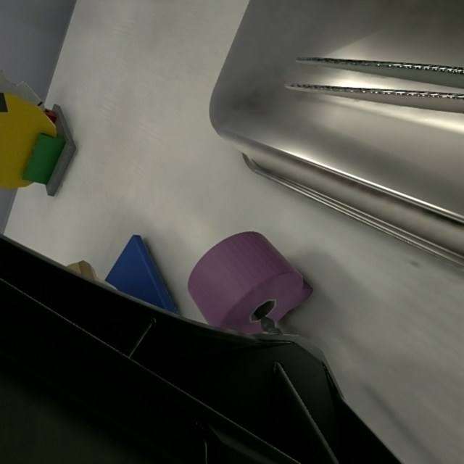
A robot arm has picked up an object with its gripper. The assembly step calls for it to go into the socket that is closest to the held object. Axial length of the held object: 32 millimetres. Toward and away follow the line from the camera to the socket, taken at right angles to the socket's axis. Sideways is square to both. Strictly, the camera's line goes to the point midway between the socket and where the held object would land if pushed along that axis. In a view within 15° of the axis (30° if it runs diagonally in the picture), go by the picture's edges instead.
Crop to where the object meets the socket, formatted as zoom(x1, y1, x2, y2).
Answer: zoom(190, 270, 290, 370)
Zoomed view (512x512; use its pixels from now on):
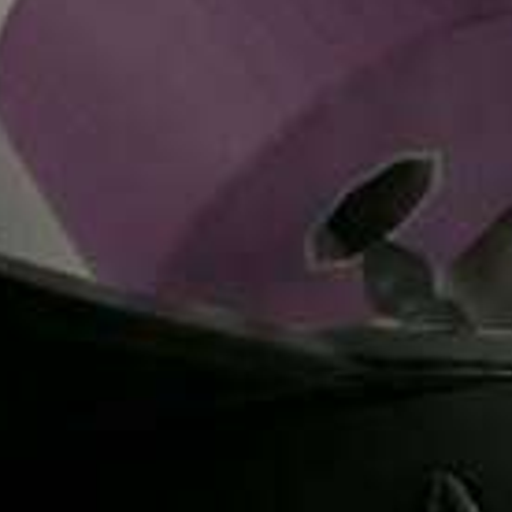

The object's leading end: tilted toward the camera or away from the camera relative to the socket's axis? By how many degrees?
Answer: Away, 1°

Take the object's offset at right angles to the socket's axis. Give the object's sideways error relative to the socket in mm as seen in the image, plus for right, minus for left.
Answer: -1.9 mm

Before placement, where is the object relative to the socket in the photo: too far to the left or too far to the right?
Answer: It's too far to the left.

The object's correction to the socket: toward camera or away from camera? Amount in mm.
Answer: Away from camera, 3.8 mm.

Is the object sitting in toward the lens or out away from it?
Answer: in

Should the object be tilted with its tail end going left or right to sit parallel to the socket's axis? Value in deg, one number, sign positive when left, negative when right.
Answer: -1
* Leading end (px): (372, 246)
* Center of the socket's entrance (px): (374, 211)
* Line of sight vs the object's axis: 68°
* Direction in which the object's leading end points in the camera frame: [-0.51, -0.61, 0.61]
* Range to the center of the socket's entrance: 14.3 cm
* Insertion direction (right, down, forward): [-0.53, -0.61, 0.59]
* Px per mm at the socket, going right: 11.6
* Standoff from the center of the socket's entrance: 3.8 mm
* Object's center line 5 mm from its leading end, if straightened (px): (408, 293)
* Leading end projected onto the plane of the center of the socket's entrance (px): (345, 211)
